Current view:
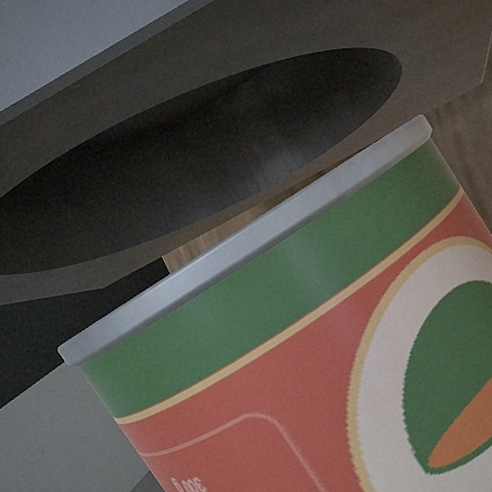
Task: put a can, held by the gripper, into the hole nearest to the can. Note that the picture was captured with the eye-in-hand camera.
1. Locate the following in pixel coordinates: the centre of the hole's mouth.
x=204, y=173
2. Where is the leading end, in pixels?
x=247, y=225
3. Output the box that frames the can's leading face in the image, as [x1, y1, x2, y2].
[56, 113, 421, 348]
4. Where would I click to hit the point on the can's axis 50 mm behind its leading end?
x=410, y=470
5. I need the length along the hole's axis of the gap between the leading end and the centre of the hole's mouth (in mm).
9 mm
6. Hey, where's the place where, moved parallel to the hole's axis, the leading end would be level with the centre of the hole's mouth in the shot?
x=223, y=176
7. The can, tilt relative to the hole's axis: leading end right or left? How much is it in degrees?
left, 7 degrees
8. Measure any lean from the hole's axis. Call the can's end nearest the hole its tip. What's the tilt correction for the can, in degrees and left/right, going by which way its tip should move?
7° right
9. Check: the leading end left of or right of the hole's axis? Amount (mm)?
right, 2 mm
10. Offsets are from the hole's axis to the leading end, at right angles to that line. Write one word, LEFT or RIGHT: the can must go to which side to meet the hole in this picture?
LEFT
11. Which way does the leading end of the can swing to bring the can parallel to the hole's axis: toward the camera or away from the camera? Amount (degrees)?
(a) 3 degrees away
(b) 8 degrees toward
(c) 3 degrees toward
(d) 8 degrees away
d
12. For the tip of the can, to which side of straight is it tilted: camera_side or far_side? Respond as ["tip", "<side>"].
["tip", "camera_side"]
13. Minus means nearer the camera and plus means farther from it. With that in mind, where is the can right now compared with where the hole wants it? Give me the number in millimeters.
+7 mm
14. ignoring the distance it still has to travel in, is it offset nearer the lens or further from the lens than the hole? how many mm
further from the lens, 7 mm
